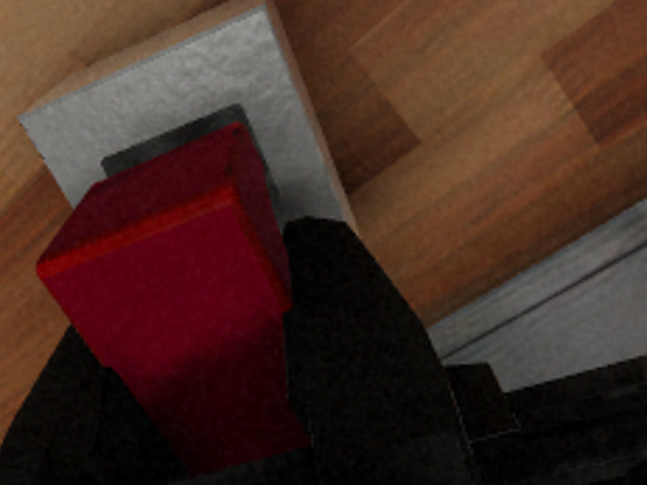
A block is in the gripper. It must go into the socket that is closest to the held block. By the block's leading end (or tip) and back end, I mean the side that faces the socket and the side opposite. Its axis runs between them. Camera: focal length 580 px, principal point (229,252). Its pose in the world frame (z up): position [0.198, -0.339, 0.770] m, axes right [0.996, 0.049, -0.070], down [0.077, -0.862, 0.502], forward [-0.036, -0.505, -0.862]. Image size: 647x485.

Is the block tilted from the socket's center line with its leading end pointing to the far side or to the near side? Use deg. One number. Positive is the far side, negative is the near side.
0
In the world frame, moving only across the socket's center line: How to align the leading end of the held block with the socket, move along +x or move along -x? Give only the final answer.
-x
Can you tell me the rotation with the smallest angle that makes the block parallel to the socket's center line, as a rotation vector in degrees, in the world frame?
[0, -1, 0]
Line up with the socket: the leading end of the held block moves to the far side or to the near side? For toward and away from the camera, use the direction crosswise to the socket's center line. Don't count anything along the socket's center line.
Far side
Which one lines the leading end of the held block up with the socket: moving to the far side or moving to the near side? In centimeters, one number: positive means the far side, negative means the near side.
+0.26
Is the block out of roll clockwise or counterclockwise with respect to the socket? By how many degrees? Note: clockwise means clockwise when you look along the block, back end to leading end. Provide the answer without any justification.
Counterclockwise, 1 deg
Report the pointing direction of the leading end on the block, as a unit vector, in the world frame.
[-0.01, 0.00, -1.00]
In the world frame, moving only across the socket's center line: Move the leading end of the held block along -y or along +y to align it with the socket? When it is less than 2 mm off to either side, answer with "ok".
-y
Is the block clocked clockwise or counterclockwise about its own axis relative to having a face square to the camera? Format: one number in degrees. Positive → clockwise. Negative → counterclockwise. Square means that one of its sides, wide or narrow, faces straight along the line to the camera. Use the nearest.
-29
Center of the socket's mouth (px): (229,256)
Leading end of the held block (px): (235,283)
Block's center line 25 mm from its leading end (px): (227,371)
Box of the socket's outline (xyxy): [98, 101, 342, 374]
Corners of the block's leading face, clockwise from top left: (90,182), (242,116), (358,369), (230,407)
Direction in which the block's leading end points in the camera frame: [0.06, -0.50, 0.86]
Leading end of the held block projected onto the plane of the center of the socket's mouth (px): (239,247)
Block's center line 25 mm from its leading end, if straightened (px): (225,371)
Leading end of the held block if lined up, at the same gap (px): (224,293)
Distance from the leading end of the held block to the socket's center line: 0.32 cm
